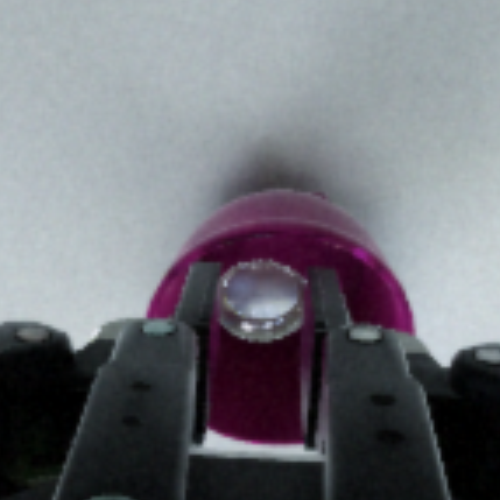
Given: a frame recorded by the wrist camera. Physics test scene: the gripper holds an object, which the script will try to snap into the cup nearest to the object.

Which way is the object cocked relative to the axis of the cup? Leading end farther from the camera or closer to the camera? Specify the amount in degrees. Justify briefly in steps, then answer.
If it were straight, the object would be seen about 33° from end-on
It's seen about 42° from end-on
Its rear end leans 42 - 33 = 9° farther from the camera, so its leading end points closer to the camera
Final answer: 9° closer
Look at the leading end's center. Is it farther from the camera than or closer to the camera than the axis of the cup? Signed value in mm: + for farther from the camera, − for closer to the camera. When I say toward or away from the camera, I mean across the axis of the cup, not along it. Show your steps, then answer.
Leading end at (262, 292), cup at (278, 347)
Gap along the axis ≈ 4.2 mm
Pushed straight in, it lands at (262, 281)
Its miss has a component of 66.0 px closer to the camera
Scale that way ≈ 3.96 px/mm
Offset = 66.0 / 3.96 = 16.7 mm
Final answer: -16.7
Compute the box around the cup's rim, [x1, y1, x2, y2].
[152, 236, 406, 441]
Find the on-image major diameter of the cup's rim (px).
254
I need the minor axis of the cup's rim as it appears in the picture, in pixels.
204
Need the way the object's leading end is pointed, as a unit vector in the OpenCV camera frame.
[0.11, -0.56, 0.82]
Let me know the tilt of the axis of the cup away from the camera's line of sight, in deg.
37
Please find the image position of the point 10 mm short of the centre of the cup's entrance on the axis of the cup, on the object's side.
(277, 377)
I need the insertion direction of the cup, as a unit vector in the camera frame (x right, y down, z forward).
[0.13, -0.43, 0.89]
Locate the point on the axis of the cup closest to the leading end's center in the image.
(278, 359)
